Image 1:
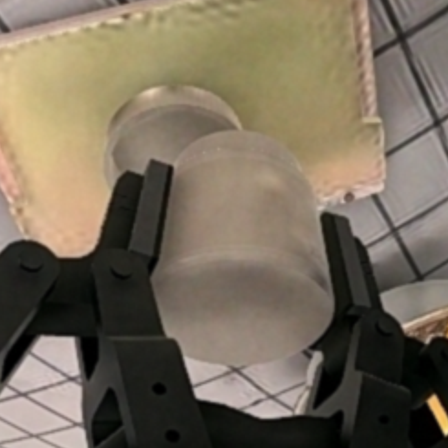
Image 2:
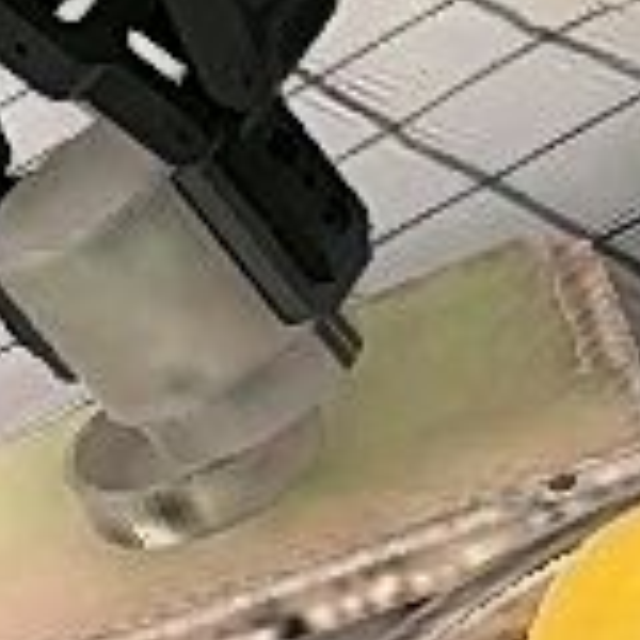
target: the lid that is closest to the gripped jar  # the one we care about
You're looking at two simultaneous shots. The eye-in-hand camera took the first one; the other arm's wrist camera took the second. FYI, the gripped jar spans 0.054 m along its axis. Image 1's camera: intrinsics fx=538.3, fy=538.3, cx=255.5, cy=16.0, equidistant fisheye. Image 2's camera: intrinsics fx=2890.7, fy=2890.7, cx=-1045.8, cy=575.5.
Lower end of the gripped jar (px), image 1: (236, 183)
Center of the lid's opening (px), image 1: (177, 167)
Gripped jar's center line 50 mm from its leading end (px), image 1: (237, 309)
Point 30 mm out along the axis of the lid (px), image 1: (186, 232)
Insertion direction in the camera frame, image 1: [-0.20, -0.36, 0.91]
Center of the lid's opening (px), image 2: (179, 422)
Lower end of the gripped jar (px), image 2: (259, 386)
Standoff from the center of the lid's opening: 5.2 mm
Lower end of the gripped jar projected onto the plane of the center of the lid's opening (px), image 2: (271, 408)
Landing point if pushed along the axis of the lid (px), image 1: (234, 173)
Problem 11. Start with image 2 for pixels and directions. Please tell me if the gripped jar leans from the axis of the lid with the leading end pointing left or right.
Right
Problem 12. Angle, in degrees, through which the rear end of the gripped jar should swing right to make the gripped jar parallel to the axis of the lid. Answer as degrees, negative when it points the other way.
10
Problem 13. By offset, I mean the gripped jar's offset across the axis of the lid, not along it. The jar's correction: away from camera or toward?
Away from the camera.
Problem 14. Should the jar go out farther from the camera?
Yes
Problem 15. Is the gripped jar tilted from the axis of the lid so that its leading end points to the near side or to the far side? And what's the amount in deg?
Near side, 3°
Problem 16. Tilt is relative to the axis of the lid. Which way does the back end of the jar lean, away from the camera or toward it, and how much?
Away from the camera, 3 degrees.
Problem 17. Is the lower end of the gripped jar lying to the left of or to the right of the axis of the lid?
Right
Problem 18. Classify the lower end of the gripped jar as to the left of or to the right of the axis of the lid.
Right
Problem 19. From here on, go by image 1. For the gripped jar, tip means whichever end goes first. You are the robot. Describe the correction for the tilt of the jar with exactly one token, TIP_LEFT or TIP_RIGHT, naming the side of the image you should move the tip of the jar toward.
TIP_LEFT
